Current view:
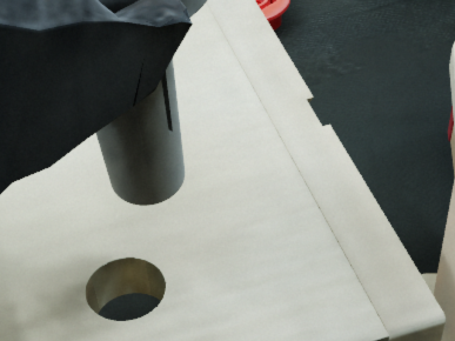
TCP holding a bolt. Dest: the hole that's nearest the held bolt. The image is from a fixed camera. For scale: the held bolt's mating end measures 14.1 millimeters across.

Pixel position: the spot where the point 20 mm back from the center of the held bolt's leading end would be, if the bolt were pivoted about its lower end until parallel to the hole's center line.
(133, 90)
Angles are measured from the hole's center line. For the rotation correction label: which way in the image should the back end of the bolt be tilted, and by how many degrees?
Right, 2°
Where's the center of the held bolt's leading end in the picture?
(147, 176)
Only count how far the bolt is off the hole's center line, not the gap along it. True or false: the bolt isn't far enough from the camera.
False
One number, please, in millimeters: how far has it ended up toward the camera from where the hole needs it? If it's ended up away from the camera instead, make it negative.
-2.6 mm
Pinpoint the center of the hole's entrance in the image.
(125, 288)
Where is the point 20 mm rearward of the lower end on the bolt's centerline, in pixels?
(132, 98)
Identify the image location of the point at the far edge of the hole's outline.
(120, 258)
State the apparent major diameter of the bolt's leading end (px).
75 px
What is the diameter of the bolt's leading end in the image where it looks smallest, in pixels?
58 px
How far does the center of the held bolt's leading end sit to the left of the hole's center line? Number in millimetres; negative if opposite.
-8.2
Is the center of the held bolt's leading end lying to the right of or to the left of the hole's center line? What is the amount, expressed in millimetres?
right, 8.2 mm
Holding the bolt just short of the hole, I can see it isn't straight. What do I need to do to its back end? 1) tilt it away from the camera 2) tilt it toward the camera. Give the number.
1
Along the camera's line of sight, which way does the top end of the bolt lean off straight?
Toward the camera
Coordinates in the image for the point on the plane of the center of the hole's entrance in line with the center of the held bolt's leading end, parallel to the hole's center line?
(163, 271)
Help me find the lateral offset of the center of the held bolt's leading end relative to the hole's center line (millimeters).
8.6 mm
